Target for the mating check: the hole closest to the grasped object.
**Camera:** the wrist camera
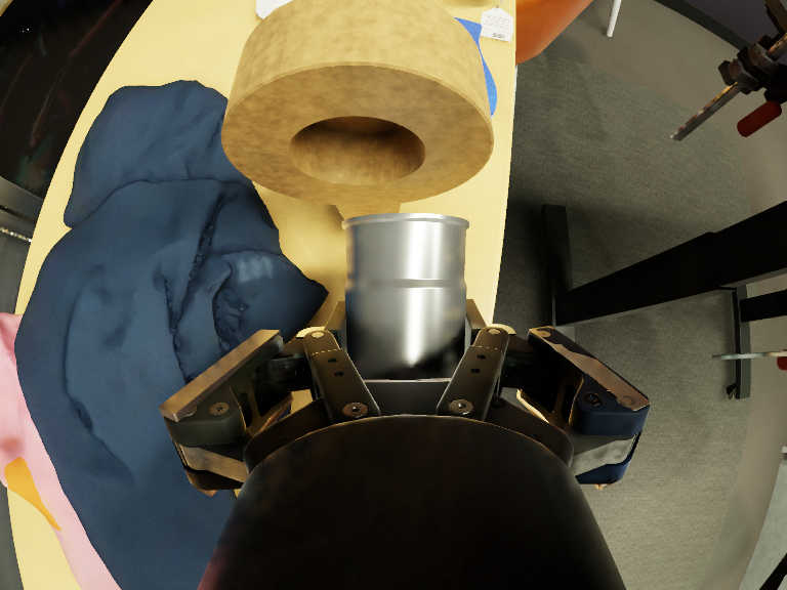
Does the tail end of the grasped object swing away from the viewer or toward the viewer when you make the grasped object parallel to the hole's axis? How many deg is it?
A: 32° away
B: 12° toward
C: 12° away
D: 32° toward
B

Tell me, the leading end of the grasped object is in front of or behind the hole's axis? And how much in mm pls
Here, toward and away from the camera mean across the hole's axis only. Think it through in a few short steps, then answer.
Leading end at x=405, y=223, hole at x=356, y=156
Gap along the axis ≈ 23.2 mm
Pushed straight in, it lands at x=405, y=178
Its miss has a component of 21.6 px away from the viewer
Scale that way ≈ 1.05 px/mm
Offset = 21.6 / 1.05 = 20.6 mm
=> 20.6 mm behind

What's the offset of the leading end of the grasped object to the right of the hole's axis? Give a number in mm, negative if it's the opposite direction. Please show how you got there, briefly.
Leading end at x=405, y=223, hole at x=356, y=156
Gap along the axis ≈ 23.2 mm
Pushed straight in, it lands at x=405, y=178
Its miss has a component of 48.6 px to the right
Scale that way ≈ 2.24 px/mm
Offset = 48.6 / 2.24 = 21.7 mm
=> 21.7

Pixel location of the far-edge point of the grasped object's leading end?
x=402, y=231

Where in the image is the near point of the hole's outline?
x=352, y=116

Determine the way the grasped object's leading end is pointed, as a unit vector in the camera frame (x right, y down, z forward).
[0.00, -1.00, -0.05]
